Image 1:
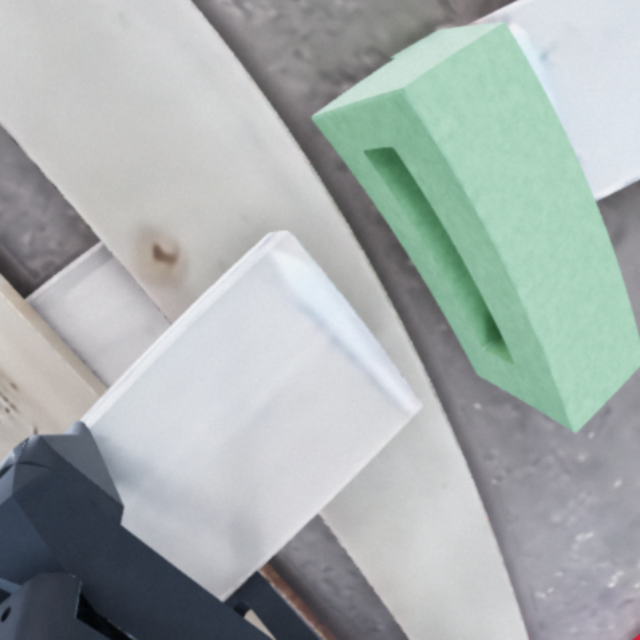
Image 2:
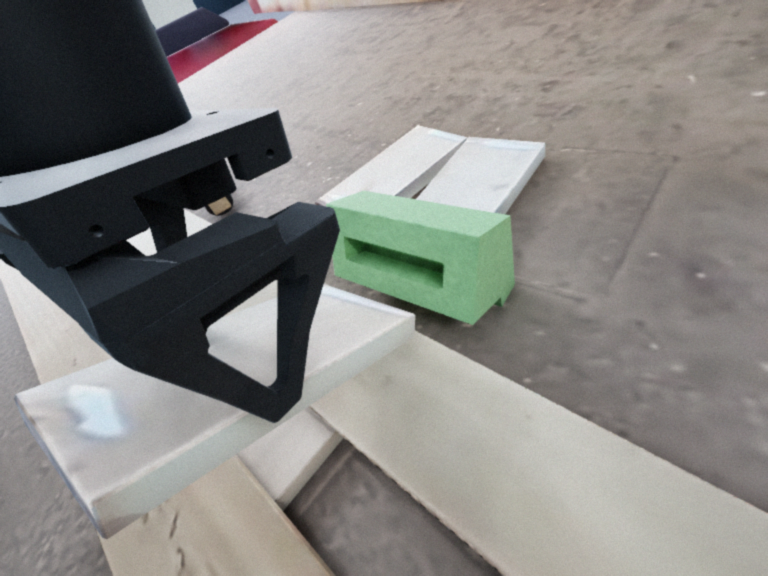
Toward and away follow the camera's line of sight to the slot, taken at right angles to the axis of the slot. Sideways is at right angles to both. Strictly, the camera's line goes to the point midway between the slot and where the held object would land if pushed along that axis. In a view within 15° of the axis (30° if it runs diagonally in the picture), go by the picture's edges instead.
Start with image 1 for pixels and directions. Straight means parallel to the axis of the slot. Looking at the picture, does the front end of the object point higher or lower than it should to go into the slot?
higher

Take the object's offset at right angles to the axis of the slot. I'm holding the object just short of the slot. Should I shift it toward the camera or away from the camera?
I should shift it toward the camera.

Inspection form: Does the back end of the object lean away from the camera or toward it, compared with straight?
The back end leans 6° toward the camera.

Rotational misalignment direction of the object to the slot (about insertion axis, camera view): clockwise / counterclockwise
counterclockwise

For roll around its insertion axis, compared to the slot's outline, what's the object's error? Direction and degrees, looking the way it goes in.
Counterclockwise 2°

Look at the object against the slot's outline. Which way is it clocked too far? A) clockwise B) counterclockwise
B
